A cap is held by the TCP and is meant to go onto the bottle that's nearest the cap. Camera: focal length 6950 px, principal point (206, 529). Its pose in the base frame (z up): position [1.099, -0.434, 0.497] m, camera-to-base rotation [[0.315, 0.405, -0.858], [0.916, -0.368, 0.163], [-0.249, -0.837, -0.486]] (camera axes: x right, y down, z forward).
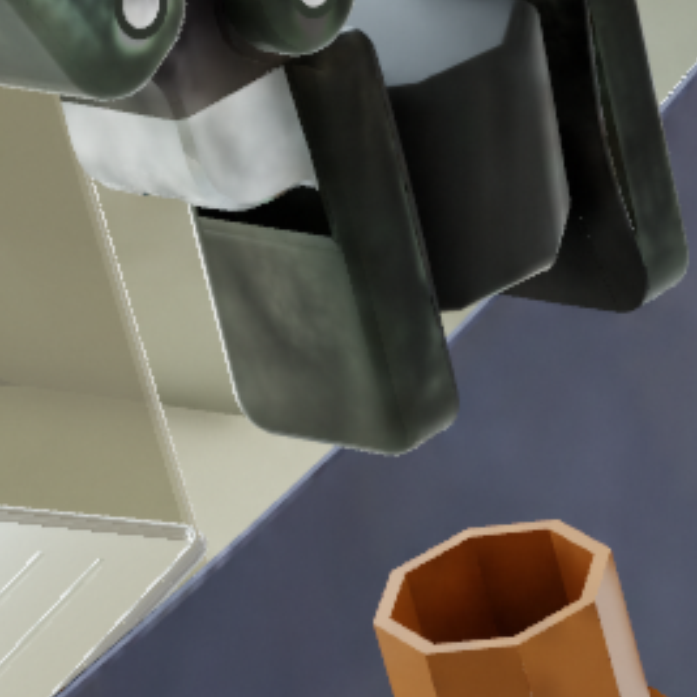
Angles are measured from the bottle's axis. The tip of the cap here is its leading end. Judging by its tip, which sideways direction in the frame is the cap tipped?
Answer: Left
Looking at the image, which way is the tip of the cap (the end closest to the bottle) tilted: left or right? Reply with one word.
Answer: left
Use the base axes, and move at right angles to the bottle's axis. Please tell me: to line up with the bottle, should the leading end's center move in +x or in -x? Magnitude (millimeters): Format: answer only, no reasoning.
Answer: 3 mm +x
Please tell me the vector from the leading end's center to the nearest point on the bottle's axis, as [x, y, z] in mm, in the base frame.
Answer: [3.2, -2.8, 0.0]
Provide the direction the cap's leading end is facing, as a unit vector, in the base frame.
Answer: [0.02, -0.09, -1.00]
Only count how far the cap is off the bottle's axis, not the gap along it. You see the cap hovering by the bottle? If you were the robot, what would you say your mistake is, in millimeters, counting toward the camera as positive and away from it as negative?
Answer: -4 mm
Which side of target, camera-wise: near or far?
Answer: Far.
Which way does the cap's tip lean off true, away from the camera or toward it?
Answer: Toward
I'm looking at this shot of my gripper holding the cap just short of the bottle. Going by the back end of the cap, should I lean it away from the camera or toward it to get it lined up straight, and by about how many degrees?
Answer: Toward the camera, 2.5°
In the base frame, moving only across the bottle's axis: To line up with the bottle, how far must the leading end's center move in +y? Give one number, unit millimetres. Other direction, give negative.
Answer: -3
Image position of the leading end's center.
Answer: (424, 258)
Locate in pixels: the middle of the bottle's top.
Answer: (491, 586)
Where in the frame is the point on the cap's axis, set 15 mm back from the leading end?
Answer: (396, 102)
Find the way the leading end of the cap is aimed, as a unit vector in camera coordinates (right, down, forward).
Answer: [0.18, 0.88, 0.45]
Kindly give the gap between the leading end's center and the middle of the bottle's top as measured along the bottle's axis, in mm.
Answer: 31
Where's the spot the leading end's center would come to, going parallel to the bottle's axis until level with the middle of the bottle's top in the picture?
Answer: (507, 559)
